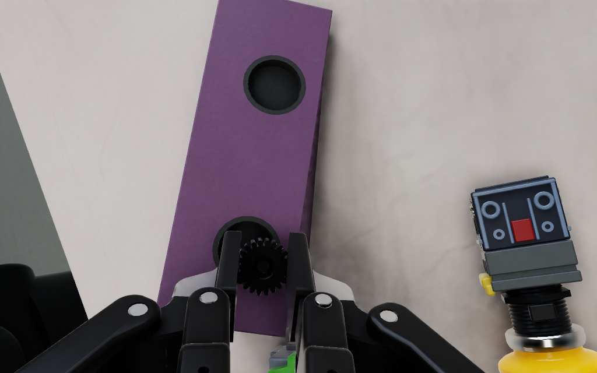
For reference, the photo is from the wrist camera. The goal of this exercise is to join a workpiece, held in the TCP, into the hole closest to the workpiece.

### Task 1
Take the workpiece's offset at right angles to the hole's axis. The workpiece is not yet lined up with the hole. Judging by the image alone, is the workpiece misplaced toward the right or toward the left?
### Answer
Toward the right

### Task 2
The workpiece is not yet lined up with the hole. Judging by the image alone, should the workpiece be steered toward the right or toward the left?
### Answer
Toward the left

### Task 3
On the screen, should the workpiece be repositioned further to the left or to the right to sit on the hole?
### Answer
It should be repositioned further to the left.

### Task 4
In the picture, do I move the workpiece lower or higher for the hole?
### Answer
Move it higher in the picture.

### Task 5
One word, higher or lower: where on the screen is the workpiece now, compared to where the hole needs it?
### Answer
lower

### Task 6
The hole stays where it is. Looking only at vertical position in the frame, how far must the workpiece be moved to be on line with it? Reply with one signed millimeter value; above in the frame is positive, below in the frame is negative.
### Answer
+6 mm

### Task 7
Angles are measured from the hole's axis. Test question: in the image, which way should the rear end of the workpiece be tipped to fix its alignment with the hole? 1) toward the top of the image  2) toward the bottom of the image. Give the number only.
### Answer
1

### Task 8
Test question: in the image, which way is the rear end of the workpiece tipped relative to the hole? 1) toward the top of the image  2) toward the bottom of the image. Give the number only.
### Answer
2

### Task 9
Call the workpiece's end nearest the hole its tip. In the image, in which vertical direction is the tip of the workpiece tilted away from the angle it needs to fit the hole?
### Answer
Up
